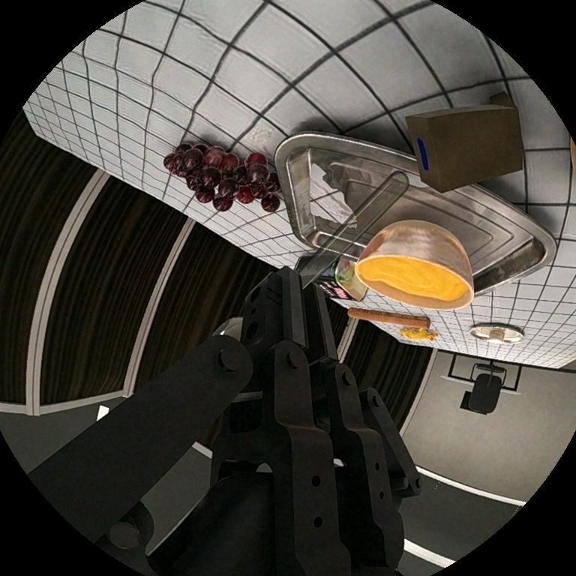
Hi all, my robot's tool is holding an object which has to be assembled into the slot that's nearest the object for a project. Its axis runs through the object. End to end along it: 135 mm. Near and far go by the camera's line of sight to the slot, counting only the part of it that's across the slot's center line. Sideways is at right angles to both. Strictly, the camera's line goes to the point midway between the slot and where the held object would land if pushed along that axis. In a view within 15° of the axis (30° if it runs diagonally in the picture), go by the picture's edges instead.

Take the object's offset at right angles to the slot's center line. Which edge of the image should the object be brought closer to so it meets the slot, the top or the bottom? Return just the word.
top

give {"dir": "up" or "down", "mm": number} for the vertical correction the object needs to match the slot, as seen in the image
{"dir": "up", "mm": 5.8}

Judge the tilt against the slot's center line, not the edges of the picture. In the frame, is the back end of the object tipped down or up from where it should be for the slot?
down

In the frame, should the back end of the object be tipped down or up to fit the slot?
up

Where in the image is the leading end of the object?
[406, 174]

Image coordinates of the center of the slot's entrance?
[423, 154]

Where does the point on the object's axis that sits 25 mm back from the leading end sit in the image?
[365, 217]

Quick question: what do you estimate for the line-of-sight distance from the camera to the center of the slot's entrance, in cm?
10.0 cm

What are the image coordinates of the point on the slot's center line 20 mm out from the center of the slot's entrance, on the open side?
[381, 167]

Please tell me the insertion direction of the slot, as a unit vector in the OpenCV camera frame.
[0.90, -0.33, -0.28]

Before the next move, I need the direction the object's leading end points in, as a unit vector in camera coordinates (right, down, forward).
[0.64, -0.65, -0.40]

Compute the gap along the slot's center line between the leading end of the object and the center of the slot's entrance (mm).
11.3

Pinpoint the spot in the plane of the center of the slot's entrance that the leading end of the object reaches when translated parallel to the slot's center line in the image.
[429, 168]
